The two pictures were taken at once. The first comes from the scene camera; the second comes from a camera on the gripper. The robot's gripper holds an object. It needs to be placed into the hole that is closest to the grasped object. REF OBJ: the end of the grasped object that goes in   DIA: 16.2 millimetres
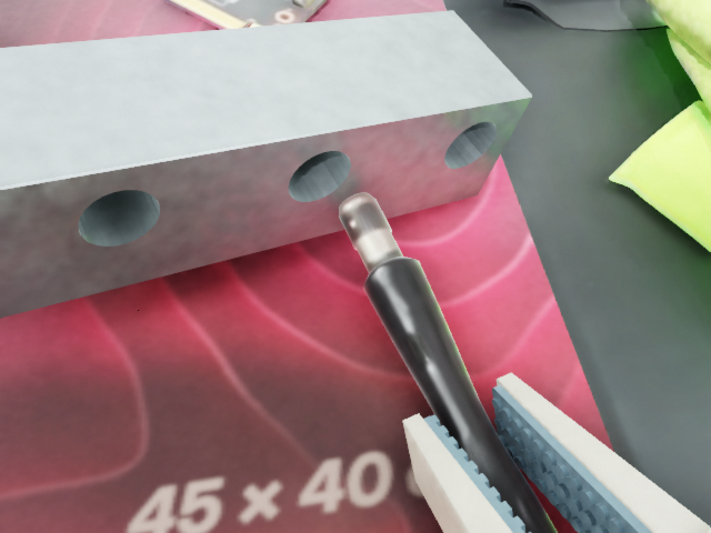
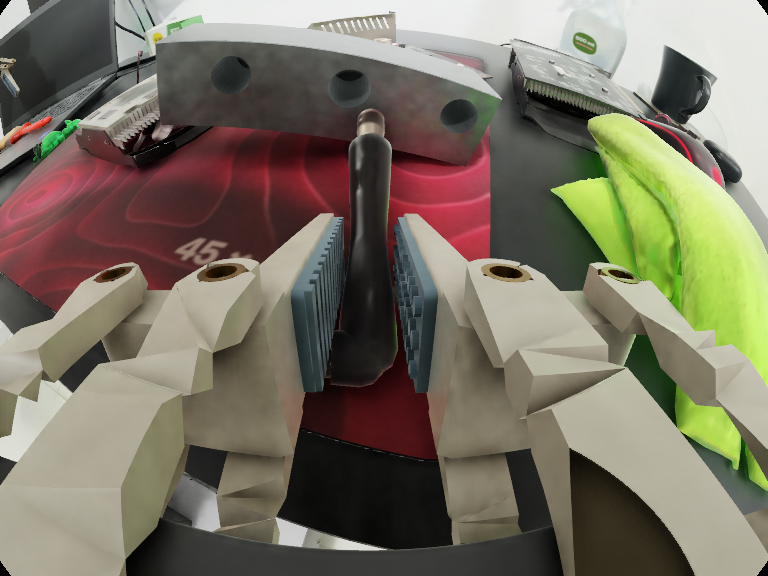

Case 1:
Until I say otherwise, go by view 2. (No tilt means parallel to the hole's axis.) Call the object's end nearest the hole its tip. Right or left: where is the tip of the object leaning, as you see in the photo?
right
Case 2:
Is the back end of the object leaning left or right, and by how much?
Left, 4.6°
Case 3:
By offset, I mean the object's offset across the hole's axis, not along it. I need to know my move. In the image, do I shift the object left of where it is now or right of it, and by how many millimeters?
Left of it, 8.3 mm
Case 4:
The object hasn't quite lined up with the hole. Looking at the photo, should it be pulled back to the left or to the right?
It should be pulled back to the left.
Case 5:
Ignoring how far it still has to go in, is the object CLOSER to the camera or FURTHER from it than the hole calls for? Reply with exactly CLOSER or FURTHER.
FURTHER
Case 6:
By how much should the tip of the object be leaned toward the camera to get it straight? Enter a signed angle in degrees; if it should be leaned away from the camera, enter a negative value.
-8.1°
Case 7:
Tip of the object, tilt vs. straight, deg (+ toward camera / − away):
8.1°
